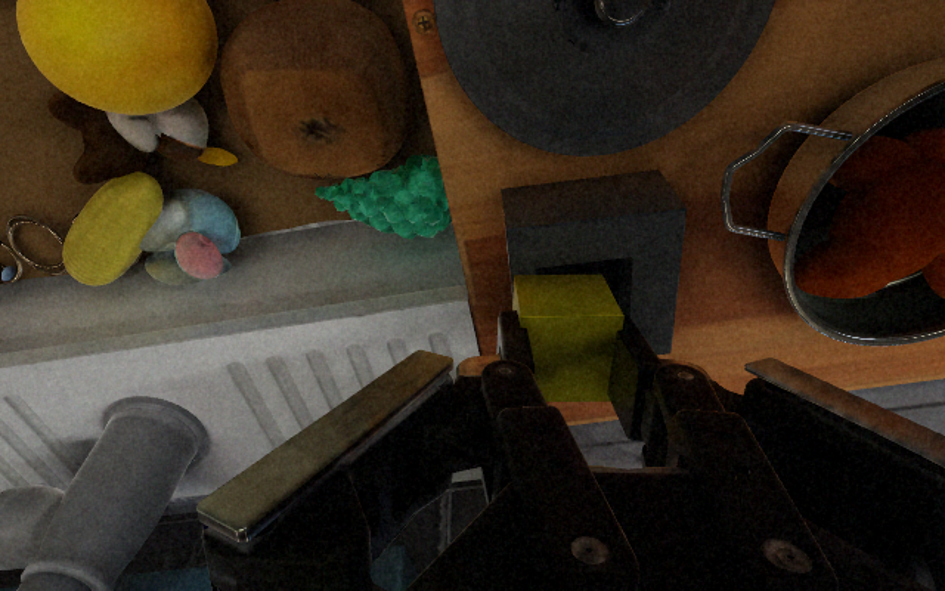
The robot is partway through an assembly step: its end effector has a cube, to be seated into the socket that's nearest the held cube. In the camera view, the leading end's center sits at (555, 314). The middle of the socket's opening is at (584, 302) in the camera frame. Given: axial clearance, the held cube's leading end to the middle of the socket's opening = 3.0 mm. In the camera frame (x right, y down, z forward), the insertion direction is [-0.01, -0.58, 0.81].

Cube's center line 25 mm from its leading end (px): (567, 354)
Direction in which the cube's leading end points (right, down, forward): [0.00, -0.45, 0.89]
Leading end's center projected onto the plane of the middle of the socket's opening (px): (554, 309)
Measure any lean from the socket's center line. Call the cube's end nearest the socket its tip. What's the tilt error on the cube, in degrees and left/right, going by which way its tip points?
2° left
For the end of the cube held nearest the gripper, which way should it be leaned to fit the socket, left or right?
left
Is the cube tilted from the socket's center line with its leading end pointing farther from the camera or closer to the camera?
Farther
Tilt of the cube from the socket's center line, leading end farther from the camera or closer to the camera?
Farther
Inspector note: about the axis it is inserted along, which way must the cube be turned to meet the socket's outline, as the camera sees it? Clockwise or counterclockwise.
counterclockwise
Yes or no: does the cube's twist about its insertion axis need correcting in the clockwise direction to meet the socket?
No
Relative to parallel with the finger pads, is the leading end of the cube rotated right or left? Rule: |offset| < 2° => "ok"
ok
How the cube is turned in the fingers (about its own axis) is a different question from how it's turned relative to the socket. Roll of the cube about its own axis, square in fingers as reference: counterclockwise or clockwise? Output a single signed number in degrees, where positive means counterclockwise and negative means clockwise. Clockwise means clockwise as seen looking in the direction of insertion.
2
